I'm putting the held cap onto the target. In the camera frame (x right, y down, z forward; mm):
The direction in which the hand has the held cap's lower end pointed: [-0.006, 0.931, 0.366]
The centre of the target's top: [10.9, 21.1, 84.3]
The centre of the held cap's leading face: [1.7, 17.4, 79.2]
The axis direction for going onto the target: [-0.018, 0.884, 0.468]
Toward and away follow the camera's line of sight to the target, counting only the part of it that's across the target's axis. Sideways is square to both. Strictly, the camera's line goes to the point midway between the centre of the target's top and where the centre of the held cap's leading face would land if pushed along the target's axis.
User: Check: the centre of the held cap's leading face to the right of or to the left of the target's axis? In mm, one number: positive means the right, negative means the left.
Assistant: -8.9

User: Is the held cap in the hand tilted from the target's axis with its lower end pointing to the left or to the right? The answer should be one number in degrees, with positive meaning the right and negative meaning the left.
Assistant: 1

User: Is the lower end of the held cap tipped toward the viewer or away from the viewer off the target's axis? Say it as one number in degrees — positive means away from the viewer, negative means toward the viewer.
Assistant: -6

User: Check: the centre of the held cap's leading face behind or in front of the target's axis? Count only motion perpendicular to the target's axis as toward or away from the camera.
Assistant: in front
